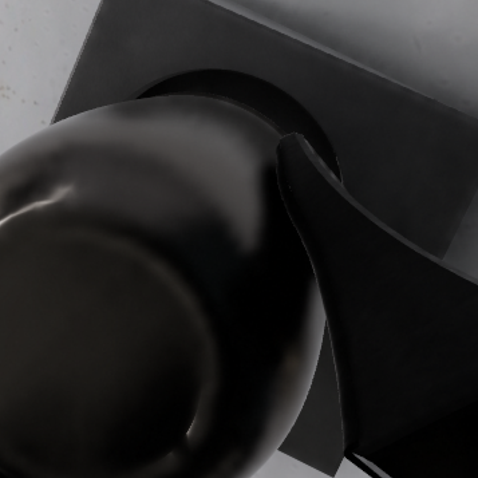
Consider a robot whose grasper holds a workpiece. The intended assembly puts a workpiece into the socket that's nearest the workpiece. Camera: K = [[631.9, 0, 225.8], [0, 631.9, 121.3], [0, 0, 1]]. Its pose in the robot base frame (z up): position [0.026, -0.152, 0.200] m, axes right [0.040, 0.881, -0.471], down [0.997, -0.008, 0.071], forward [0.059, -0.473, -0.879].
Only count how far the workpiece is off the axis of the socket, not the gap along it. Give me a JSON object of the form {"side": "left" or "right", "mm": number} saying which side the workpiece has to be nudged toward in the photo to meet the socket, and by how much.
{"side": "right", "mm": 3}
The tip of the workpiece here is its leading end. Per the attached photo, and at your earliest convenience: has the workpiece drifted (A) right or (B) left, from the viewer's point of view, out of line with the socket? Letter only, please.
B
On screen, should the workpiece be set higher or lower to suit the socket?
higher
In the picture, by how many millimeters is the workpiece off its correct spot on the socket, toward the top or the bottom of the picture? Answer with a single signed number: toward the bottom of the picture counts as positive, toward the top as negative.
+4 mm
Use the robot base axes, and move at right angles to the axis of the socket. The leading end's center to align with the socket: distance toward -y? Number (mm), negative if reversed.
-3
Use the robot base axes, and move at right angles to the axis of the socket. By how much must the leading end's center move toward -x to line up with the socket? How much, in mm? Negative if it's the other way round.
4
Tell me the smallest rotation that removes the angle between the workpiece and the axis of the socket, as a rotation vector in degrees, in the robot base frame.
[-4, -5, 2]
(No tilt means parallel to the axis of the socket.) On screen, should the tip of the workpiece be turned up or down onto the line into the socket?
down
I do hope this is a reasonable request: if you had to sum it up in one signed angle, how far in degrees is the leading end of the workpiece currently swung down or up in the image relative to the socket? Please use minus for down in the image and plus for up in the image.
+5°
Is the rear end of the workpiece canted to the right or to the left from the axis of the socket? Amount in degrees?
left, 4°
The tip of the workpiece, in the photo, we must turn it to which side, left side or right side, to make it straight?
left
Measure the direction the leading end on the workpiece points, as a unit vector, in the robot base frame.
[-0.09, -0.29, -0.95]
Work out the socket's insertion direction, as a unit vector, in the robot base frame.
[0.00, -0.36, -0.93]
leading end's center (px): [193, 221]
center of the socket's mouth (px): [209, 202]
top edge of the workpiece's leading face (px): [189, 91]
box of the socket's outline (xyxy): [80, 69, 344, 333]
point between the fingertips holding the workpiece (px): [150, 259]
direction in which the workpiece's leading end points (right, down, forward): [0.19, -0.15, 0.97]
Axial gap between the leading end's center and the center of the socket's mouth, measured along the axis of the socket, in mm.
Hard to tell when looking along the axis: roughly 1 to 20 mm. A side view would help.
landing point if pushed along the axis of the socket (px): [196, 216]
